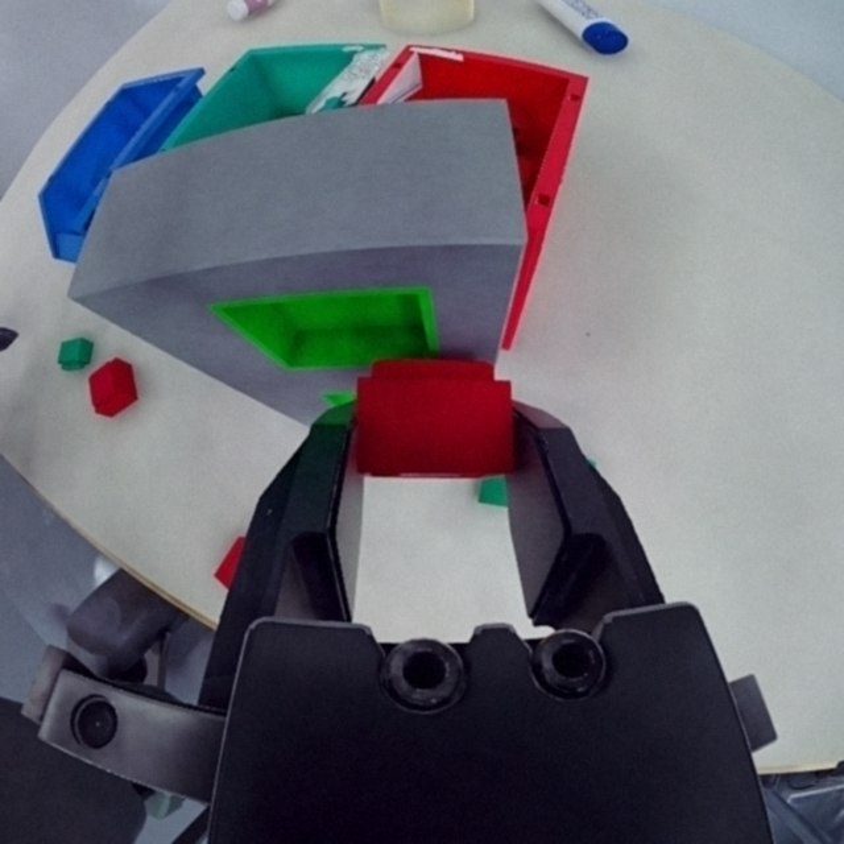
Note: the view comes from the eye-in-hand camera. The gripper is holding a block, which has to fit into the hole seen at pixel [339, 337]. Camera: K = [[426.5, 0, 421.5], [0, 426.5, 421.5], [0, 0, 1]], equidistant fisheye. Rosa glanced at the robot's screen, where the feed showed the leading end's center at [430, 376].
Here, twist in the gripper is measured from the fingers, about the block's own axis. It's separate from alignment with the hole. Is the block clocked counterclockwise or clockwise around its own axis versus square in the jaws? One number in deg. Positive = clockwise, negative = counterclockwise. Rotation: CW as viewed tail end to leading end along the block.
1

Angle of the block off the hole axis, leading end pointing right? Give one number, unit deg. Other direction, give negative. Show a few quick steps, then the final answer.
Leading end at [430, 376]
20 mm back along its center line: [430, 461]
If it were straight, that would be at [429, 461]
The difference has a component of 0.5 px right
At about 4.4 px/mm, that's 0.5 / 4.4 = 0.1 mm
Its tail end leans asin(0.1 / 20) = 0° that way
Answer: 0

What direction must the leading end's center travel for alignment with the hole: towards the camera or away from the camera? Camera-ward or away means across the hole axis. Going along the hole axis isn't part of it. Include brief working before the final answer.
Leading end at [430, 376], hole at [339, 337]
Gap along the axis ≈ 4.1 mm
Pushed straight in, it lands at [430, 359]
Its miss has a component of 19.1 px away from the camera
Scale that way ≈ 1.54 px/mm
Offset = 19.1 / 1.54 = 12.4 mm
Answer: Towards

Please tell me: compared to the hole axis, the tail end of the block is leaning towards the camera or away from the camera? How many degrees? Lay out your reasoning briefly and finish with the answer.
If it were straight, the block would be seen about 73° from end-on
It's seen about 75° from end-on
Its tail end leans 75 - 73 = 2° away from the camera, so its leading end points towards the camera
Answer: 2° away

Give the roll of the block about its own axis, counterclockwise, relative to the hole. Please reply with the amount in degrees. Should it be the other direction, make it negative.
-7

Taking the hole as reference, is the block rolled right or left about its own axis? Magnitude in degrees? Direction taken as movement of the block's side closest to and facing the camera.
7° right

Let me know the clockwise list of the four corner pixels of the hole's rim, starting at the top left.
[220, 308], [417, 293], [431, 363], [290, 366]

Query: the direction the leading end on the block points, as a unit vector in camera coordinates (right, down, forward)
[0.01, -0.99, 0.16]

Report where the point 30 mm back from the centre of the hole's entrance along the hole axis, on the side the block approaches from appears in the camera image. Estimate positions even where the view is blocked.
[331, 484]

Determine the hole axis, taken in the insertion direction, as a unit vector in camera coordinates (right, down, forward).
[0.01, -0.98, 0.18]
